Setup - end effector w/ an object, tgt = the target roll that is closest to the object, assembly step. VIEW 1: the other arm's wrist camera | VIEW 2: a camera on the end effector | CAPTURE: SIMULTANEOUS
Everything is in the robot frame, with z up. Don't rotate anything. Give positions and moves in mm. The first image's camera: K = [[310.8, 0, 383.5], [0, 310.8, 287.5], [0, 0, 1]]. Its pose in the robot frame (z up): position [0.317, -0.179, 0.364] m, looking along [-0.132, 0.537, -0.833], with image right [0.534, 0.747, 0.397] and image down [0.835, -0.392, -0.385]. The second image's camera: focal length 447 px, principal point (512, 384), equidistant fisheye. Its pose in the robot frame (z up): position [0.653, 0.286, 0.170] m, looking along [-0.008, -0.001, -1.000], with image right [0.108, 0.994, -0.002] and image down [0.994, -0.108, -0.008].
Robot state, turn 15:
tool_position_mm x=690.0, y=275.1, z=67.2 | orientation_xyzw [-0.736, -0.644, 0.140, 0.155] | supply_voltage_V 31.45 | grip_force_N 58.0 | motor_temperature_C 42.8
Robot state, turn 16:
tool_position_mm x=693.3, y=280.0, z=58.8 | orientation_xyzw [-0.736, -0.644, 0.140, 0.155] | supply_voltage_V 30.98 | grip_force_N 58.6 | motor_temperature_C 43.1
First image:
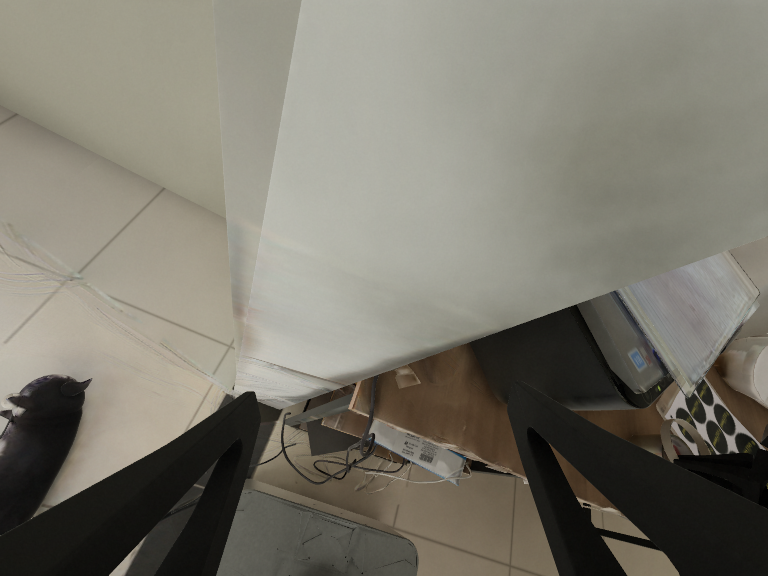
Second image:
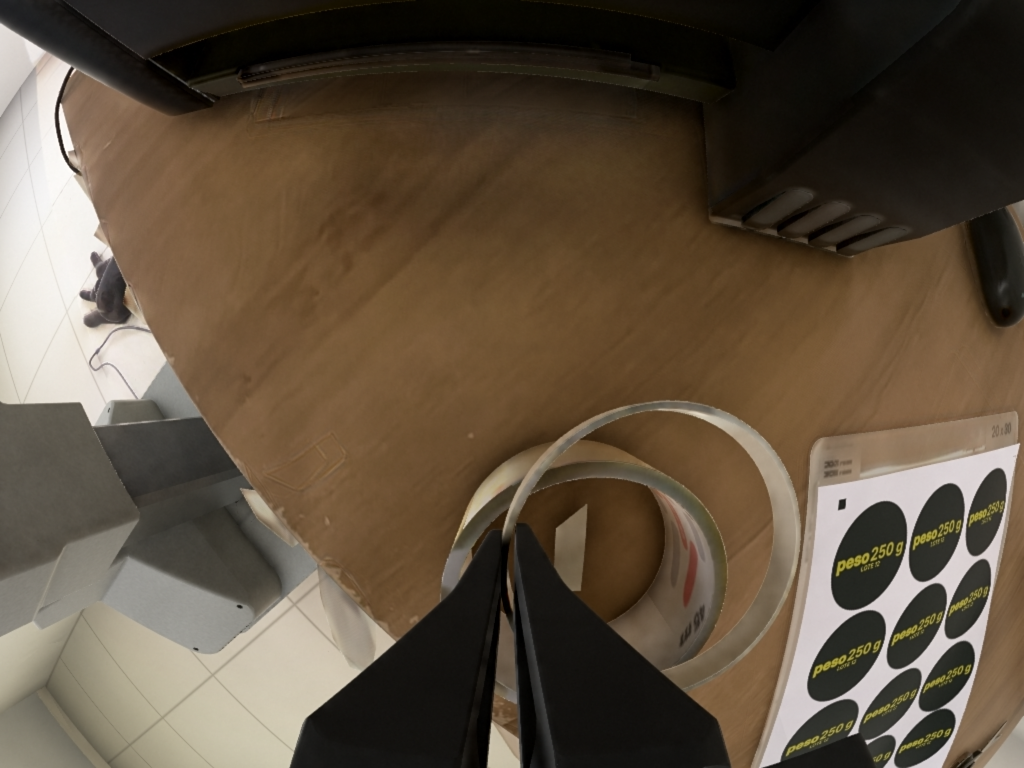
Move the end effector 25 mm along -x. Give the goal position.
x=668.3, y=280.0, z=58.8
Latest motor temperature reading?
43.1 C
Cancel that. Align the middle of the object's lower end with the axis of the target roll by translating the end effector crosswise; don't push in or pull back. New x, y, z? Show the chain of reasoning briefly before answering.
Now at x=693.3, y=280.0, z=58.8
Move by x=16.3, y=-17.8, z=0.0
x: 693.3 + 16.3 = 709.6
y: 280.0 - 17.8 = 262.2
z: 58.8 + 0.0 = 58.8
Answer: x=709.6, y=262.2, z=58.8
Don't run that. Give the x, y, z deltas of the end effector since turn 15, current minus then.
x=3.3, y=4.9, z=-8.4
